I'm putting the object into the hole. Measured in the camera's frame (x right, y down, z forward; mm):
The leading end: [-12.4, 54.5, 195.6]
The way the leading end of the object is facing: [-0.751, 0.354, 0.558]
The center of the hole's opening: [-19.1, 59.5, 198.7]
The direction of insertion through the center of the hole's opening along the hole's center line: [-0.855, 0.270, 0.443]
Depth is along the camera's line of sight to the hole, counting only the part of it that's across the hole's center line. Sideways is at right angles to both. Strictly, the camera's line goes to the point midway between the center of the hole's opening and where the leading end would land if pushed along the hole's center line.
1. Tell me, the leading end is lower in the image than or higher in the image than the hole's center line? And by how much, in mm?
higher, 3 mm
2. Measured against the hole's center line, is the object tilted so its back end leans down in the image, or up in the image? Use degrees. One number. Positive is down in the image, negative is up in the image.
-4
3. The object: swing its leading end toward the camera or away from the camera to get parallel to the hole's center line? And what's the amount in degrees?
toward, 9 degrees
